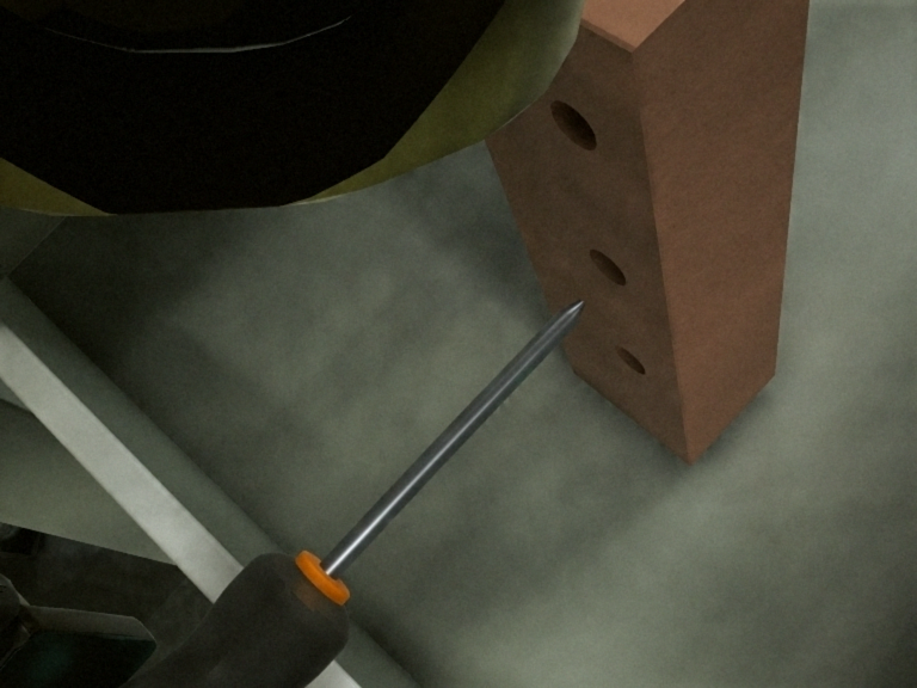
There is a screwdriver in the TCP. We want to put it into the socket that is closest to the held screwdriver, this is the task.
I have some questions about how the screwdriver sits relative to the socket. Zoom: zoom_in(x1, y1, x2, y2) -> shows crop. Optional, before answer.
zoom_in(490, 230, 690, 430)
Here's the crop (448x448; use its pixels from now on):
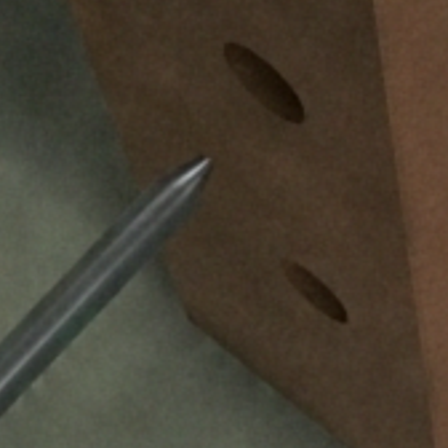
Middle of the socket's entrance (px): (264, 83)
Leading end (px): (207, 160)
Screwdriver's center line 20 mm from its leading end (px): (50, 329)
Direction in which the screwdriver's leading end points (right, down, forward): [0.69, -0.72, 0.13]
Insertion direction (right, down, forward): [0.70, -0.70, 0.14]
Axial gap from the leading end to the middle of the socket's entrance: 8 mm
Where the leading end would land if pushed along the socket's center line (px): (267, 99)

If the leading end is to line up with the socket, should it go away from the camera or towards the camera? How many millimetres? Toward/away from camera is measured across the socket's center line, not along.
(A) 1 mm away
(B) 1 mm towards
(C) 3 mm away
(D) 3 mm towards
D

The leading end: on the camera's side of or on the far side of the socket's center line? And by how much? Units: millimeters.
Far side, 3 mm

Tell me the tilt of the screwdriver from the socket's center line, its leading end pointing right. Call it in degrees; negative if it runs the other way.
-1

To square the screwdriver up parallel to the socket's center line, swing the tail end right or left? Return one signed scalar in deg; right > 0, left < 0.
-1
